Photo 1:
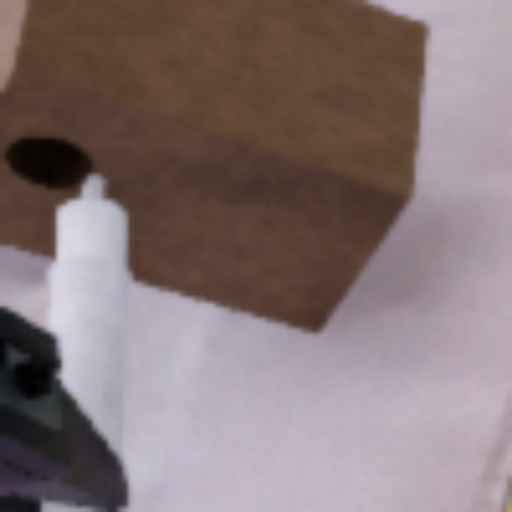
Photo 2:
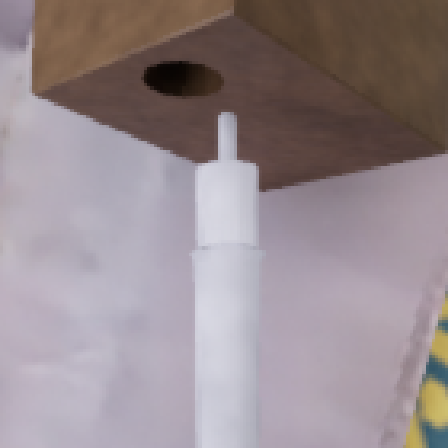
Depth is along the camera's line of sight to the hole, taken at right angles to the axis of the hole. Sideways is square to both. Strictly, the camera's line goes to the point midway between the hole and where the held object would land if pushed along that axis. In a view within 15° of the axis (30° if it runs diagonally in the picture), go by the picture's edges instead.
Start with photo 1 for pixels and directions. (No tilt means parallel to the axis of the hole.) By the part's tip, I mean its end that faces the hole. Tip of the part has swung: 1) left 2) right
1

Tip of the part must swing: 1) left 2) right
2

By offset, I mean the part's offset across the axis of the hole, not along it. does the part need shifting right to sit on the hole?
no

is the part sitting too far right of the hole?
yes

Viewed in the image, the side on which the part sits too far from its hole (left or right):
Right
